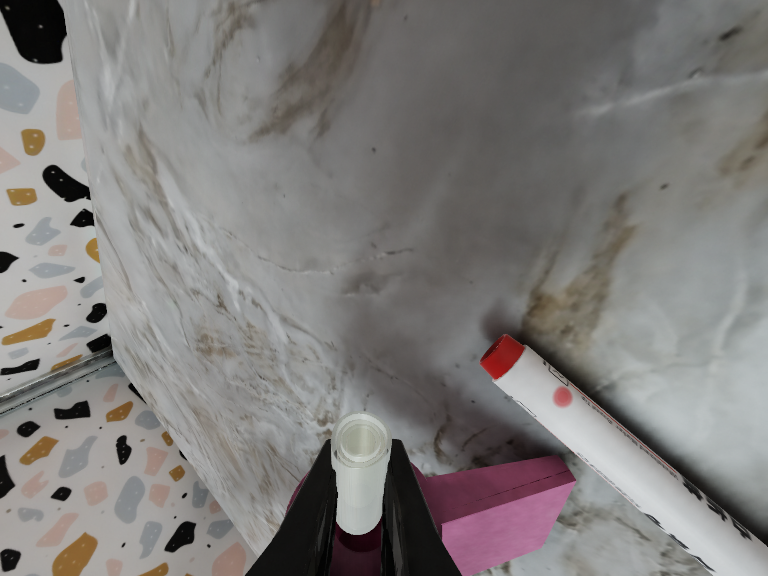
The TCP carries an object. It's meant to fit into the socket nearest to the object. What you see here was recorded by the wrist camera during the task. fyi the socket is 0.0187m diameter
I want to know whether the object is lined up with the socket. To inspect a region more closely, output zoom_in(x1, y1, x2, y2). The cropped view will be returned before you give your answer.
zoom_in(230, 336, 470, 576)
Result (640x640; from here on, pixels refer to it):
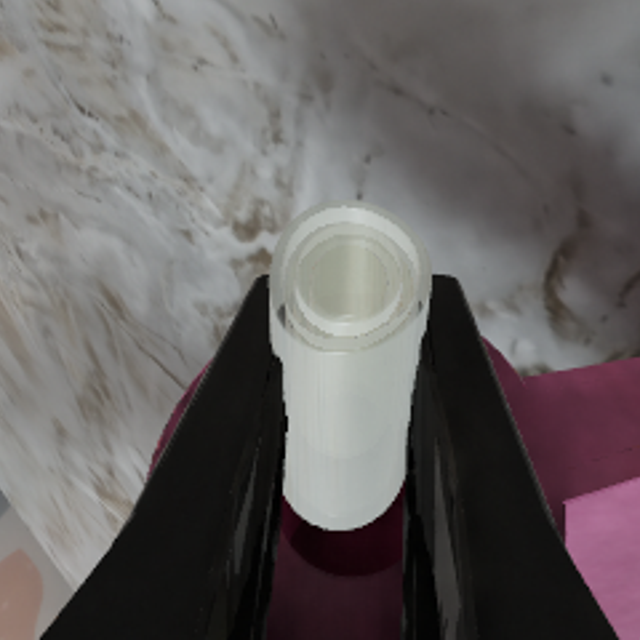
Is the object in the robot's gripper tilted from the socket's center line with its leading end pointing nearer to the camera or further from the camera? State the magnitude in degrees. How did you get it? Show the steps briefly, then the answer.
Leading end at [342, 451]
30 mm back along its center line: [347, 307]
If it were straight, that would be at [340, 277]
The difference has a component of 29.1 px nearer to the camera
At about 9.41 px/mm, that's 29.1 / 9.41 = 3.1 mm
Its back end leans asin(3.1 / 30) = 6° that way, so its leading end points further from the camera
Answer: 6° further
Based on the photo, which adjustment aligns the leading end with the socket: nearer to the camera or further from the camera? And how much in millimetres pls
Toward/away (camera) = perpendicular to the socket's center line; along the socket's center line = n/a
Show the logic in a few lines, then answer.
Leading end at [342, 451], socket at [355, 478]
Gap along the axis ≈ 2.3 mm
Pushed straight in, it lands at [342, 463]
Its miss has a component of 15.7 px further from the camera
Scale that way ≈ 9.51 px/mm
Offset = 15.7 / 9.51 = 1.7 mm
Answer: 1.7 mm nearer
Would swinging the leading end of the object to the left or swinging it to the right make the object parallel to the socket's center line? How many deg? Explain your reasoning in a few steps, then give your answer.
Leading end at [342, 451]
30 mm back along its center line: [347, 307]
If it were straight, that would be at [340, 277]
The difference has a component of 7.3 px to the right
At about 10.47 px/mm, that's 7.3 / 10.47 = 0.7 mm
Its back end leans asin(0.7 / 30) = 1° that way, so its leading end points to the left
Answer: 1° right
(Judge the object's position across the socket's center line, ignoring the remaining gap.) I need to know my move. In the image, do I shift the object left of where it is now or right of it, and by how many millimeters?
Right of it, 1.5 mm
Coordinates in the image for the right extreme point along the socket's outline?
[438, 473]
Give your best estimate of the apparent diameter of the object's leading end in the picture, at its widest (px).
149
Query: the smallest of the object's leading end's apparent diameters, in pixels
132
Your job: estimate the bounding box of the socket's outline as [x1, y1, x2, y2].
[272, 395, 438, 576]
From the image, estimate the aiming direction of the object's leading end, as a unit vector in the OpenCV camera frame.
[-0.06, 0.83, 0.55]
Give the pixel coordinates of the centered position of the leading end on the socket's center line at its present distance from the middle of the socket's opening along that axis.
[355, 466]
